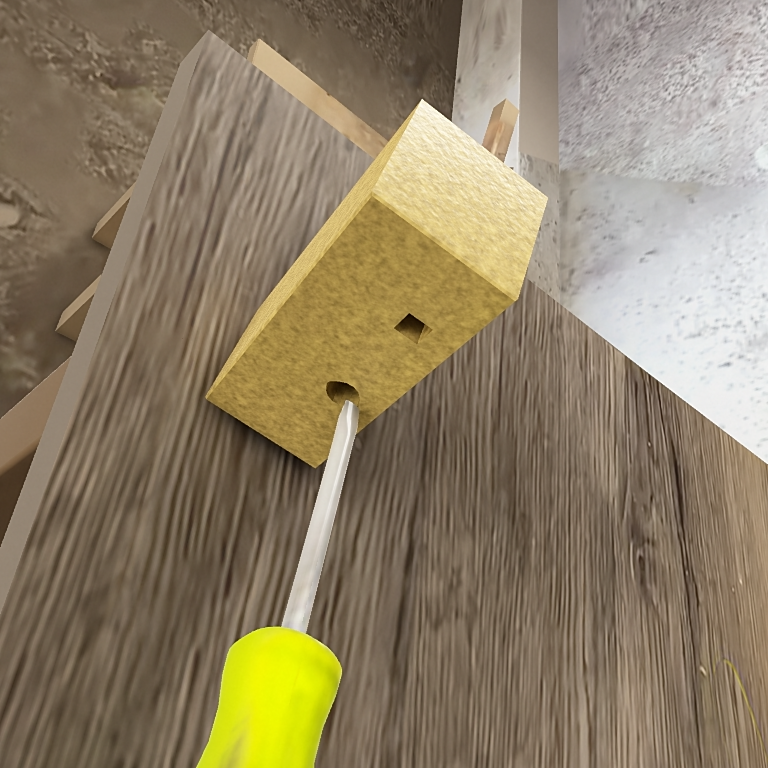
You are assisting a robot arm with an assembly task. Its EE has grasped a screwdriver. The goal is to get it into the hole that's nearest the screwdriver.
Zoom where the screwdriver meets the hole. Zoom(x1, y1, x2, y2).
zoom(250, 340, 410, 500)
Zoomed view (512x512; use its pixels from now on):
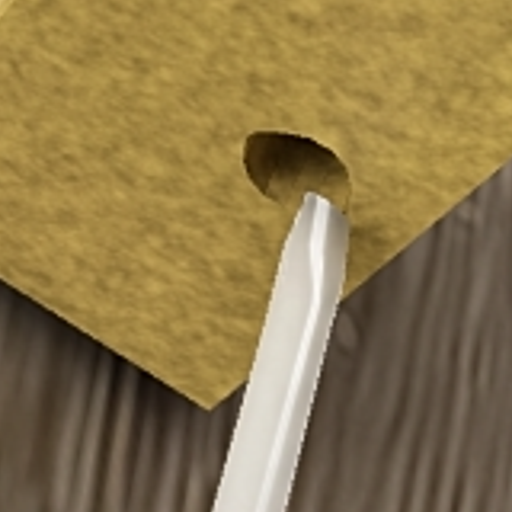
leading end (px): (328, 207)
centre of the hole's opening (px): (297, 173)
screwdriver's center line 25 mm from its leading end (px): (272, 423)
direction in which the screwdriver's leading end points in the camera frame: [0.14, -0.62, 0.77]
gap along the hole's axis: 0.8 mm
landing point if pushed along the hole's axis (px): (331, 201)
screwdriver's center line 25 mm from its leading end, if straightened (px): (223, 445)
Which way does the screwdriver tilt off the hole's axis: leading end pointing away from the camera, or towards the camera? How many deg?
away, 11 degrees
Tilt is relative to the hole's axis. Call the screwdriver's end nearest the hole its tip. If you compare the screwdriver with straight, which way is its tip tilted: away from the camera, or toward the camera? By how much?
Away from the camera, 11 degrees
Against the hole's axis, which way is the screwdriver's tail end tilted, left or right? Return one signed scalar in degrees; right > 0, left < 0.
+6
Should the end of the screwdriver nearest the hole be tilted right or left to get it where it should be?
right
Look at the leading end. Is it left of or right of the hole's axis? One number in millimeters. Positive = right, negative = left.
+3.5
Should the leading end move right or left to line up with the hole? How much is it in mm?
left, 3.5 mm
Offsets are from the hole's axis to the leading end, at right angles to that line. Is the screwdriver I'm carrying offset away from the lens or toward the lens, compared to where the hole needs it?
It's offset away from the lens.
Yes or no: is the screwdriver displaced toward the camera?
No
